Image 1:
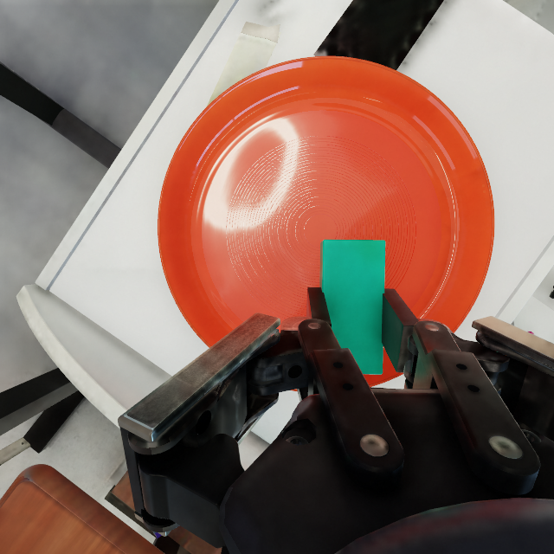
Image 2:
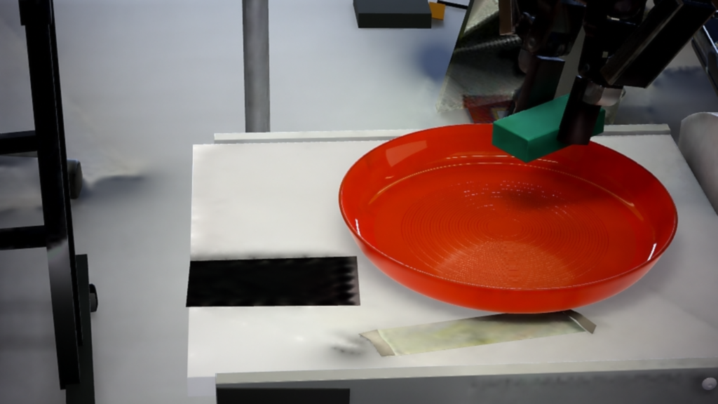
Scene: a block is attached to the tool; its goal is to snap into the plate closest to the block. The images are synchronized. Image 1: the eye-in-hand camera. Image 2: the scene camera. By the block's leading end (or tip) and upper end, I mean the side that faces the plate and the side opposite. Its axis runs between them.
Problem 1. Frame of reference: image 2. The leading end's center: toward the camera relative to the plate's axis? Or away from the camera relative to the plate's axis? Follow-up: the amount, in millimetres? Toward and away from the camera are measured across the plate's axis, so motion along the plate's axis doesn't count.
Away, 35.8 mm
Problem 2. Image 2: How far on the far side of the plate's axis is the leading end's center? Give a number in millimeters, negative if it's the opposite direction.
35.8
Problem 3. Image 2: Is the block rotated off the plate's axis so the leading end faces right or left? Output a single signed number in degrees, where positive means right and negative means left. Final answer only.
0
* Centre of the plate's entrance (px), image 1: (322, 228)
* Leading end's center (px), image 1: (347, 304)
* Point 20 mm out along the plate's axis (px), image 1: (326, 224)
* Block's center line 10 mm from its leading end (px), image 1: (351, 306)
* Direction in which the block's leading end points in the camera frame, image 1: [0.03, -0.02, 1.00]
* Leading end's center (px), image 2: (548, 138)
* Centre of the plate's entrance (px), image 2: (508, 201)
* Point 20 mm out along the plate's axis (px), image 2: (510, 169)
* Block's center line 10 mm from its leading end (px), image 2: (549, 122)
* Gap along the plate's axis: 21.7 mm
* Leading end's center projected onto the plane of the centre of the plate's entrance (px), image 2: (545, 173)
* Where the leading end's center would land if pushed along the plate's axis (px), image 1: (341, 300)
